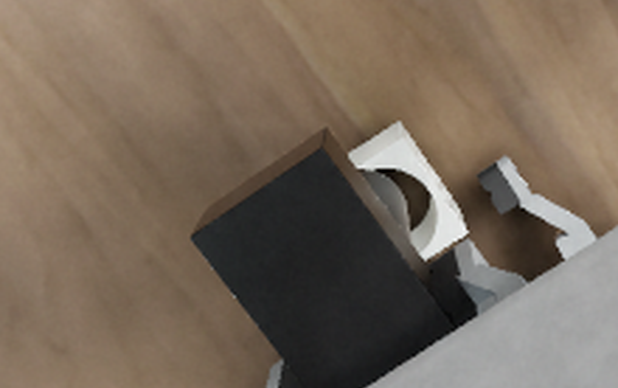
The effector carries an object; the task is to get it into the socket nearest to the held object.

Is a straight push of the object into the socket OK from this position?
Not yet. Move the object 0.96 cm right and 0.45 cm away from the camera. Then slide it straight in.

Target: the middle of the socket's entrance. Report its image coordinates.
(385, 218)

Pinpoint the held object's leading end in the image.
(360, 212)

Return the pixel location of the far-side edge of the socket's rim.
(387, 266)

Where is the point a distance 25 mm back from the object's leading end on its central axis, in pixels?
(360, 247)

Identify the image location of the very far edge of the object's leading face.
(363, 256)

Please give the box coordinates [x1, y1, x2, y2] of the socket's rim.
[334, 168, 437, 266]

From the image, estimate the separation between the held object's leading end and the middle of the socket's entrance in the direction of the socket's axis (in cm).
0.33

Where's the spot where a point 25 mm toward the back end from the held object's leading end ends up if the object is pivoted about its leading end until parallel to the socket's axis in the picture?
(361, 248)

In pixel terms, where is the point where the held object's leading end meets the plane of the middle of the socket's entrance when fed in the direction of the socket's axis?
(360, 208)
